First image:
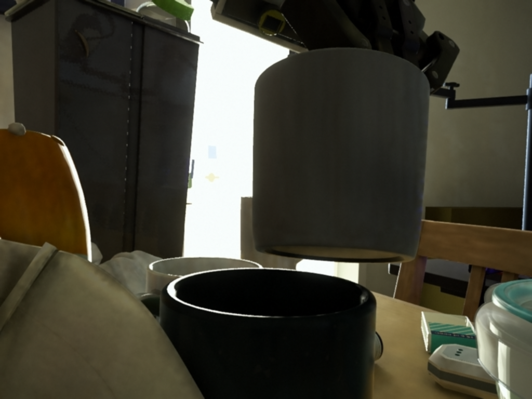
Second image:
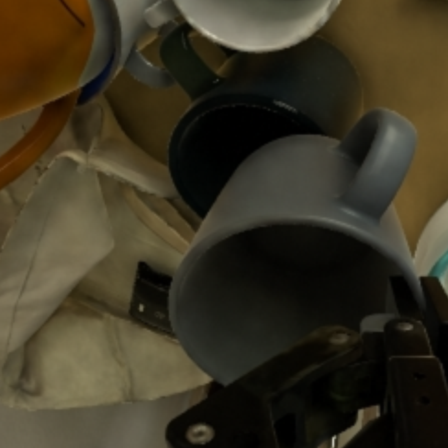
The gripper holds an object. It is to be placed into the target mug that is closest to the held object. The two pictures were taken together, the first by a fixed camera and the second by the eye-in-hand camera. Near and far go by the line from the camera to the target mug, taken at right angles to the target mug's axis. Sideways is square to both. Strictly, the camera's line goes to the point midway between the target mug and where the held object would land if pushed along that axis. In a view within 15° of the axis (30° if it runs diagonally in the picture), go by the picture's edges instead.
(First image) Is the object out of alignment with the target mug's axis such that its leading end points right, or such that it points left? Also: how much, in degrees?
left, 1°
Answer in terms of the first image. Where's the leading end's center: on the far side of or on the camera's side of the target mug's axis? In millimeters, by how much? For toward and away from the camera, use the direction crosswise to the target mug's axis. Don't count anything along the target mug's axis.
far side, 14.5 mm
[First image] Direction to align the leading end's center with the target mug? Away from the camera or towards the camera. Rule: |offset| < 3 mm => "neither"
towards
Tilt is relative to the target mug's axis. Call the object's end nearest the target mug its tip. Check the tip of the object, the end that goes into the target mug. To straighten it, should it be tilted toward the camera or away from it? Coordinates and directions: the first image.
Away from it
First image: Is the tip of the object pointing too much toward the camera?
Yes
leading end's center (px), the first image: (332, 255)
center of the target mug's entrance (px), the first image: (268, 287)
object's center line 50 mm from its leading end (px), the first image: (336, 156)
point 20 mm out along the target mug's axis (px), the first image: (269, 243)
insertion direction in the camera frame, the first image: [-0.03, 1.00, 0.03]
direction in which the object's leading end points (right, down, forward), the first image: [-0.08, 0.97, -0.21]
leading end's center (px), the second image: (307, 206)
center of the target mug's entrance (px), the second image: (250, 178)
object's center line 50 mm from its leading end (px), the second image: (301, 269)
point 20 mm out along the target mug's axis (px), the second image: (238, 203)
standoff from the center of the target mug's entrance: 13.6 mm
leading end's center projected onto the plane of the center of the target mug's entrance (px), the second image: (313, 189)
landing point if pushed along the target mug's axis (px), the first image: (331, 283)
